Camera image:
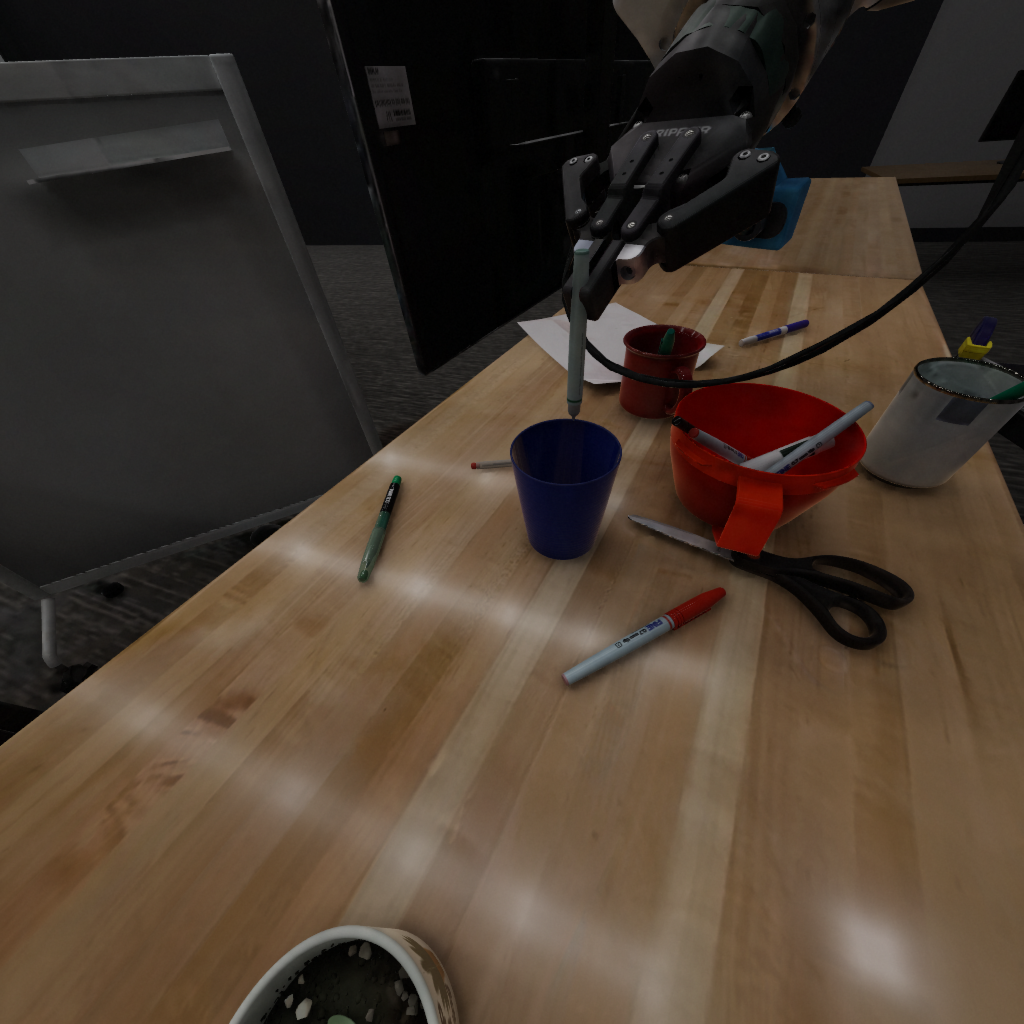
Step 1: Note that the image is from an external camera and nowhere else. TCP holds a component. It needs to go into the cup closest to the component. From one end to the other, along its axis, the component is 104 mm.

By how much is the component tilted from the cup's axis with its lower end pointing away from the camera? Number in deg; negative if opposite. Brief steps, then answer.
If it were straight, the component would be seen about 58° from end-on
It's seen about 58° from end-on
Its upper end leans 58 - 58 = 0°
Answer: 0
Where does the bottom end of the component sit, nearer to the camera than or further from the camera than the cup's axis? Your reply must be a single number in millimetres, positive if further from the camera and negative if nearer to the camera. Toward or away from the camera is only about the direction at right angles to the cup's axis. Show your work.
Lower end at [573, 420], cup at [565, 448]
Gap along the axis ≈ 17.2 mm
Pushed straight in, it lands at [572, 440]
Its miss has a component of 8.3 px further from the camera
Scale that way ≈ 0.8 px/mm
Offset = 8.3 / 0.8 = 10.4 mm
Answer: 10.4
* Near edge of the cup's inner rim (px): [562, 484]
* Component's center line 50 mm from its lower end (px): [577, 351]
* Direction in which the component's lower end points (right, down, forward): [0.07, 0.70, 0.71]
